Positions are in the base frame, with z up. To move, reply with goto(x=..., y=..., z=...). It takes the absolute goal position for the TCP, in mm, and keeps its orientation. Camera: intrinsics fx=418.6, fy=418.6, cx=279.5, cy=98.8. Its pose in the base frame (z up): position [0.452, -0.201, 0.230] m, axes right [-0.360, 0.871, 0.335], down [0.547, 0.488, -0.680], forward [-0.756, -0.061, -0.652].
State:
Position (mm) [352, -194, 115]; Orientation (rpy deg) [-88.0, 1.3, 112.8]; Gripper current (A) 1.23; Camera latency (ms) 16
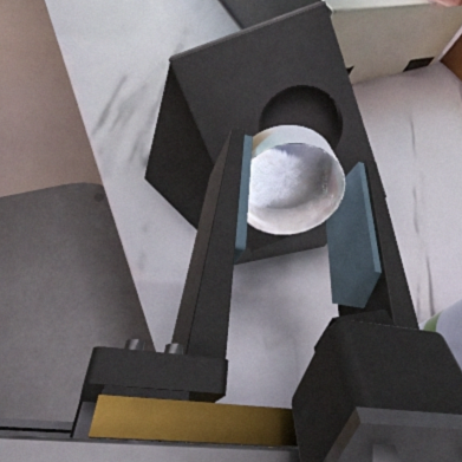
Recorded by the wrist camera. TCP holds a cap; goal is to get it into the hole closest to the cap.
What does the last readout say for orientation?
[-88.0, 1.3, 112.8]
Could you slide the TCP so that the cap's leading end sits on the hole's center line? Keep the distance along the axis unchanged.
goto(x=344, y=-184, z=122)
